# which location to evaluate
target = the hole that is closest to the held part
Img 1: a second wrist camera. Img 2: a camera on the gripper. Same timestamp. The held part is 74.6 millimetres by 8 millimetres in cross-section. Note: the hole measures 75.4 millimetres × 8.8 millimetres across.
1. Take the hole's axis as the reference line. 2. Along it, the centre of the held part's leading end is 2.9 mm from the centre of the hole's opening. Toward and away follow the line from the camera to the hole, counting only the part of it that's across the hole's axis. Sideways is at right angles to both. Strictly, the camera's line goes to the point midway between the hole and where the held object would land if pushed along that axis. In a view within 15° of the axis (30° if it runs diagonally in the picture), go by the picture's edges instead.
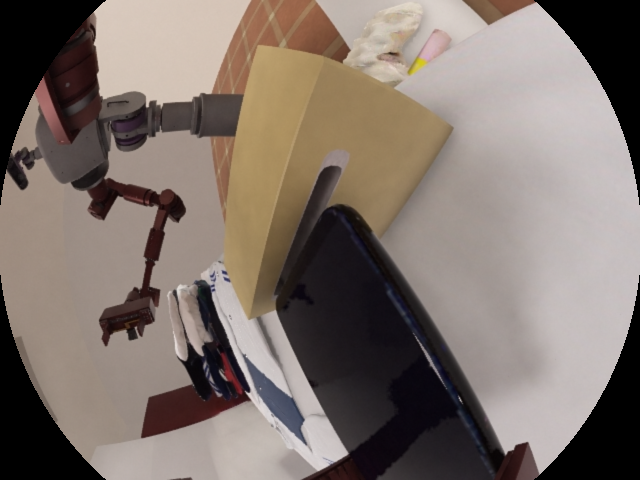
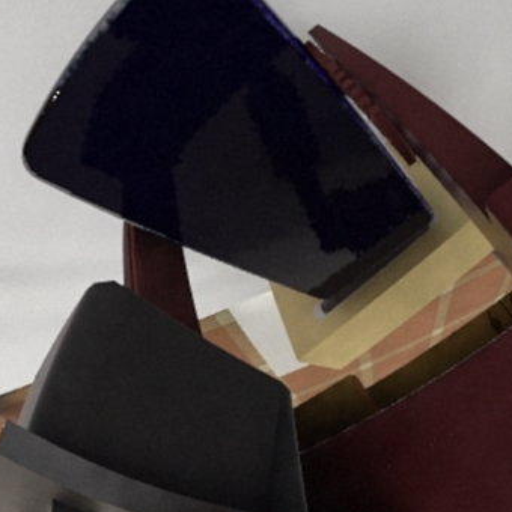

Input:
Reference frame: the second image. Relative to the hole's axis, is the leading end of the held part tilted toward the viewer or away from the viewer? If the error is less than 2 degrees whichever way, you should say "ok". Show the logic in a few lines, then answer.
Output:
Leading end at (378, 258)
50 mm back along its center line: (326, 222)
If it were straight, that would be at (318, 216)
The difference has a component of 9.1 px toward the viewer
At about 1.65 px/mm, that's 9.1 / 1.65 = 5.5 mm
Its rear end leans asin(5.5 / 50) = 6° that way, so its leading end points away from the viewer
So: Away
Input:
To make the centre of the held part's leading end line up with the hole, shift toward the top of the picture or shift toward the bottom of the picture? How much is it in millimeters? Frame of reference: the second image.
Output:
5.8 mm down
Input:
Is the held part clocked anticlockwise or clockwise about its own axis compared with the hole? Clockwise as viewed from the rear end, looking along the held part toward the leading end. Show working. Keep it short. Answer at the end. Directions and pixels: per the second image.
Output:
Across its leading end, its midline runs from (329, 294) to (429, 219)
Matched to the hole, that would run from (330, 296) to (428, 217)
So it's rolled about 2° clockwise
So: Clockwise
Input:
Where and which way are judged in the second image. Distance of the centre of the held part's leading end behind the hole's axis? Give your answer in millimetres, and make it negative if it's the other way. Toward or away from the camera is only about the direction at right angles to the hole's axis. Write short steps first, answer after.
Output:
The second image: leading end at (378, 258), hole at (372, 267)
The first image: leading end at (299, 262), hole at (298, 248)
Let g be the gap along the axis, d the offset away from the second image's camera, and s the offset downward in the second image
s ≈ -5.8 mm
In the second image it looks 0.2 mm out along the axis: 0.6 g + 0.8 d + 0.02 s = 0.2
In the first image it looks 5.0 mm out along the axis: 0.88 g + 0.13 d - 0.46 s = 5.0
Solving: g = 2.9 mm, d = -1.8 mm
So: -1.8
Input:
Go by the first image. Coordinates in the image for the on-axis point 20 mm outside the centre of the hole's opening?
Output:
(326, 288)
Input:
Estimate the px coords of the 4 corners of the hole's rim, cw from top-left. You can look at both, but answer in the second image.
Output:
(318, 304), (423, 215), (432, 226), (324, 316)
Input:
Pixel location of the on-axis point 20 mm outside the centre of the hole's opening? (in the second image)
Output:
(351, 254)
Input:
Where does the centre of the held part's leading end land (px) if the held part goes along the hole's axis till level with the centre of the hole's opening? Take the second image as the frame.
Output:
(381, 260)
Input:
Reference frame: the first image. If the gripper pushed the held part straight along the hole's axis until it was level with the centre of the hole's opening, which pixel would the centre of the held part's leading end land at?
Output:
(295, 257)
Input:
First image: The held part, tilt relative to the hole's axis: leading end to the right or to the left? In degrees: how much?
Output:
6 degrees right
